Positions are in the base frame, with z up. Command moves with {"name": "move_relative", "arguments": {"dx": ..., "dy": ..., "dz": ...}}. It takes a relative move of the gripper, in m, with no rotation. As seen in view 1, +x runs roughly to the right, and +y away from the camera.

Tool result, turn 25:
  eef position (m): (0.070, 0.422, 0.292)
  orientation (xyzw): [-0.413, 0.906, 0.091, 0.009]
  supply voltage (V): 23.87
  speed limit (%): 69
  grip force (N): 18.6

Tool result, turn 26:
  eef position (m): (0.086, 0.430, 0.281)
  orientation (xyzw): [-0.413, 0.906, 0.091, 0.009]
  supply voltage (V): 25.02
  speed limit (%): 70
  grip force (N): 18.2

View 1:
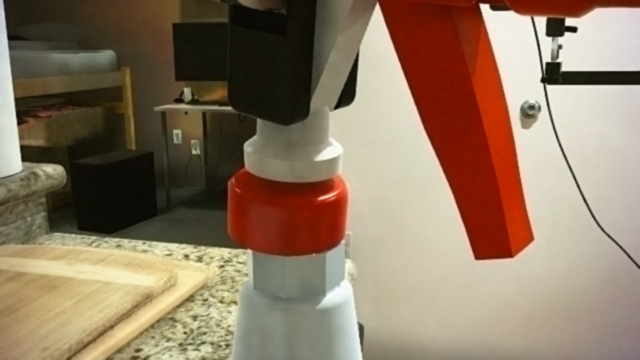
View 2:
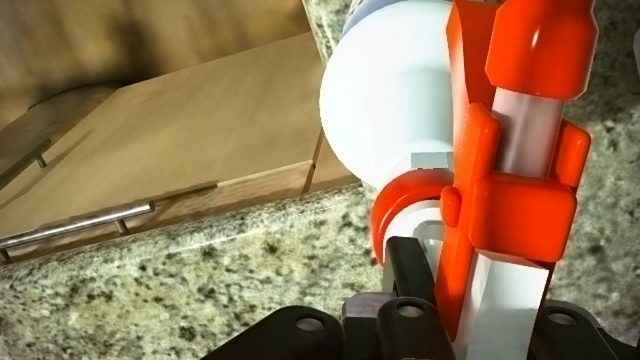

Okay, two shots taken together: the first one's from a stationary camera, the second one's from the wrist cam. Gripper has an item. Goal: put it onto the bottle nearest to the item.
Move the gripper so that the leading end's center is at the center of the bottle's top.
{"name": "move_relative", "arguments": {"dx": 0.002, "dy": -0.003, "dz": -0.003}}
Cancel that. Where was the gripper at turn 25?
(0.070, 0.422, 0.292)
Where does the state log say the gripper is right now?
(0.086, 0.430, 0.281)
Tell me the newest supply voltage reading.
25.02 V
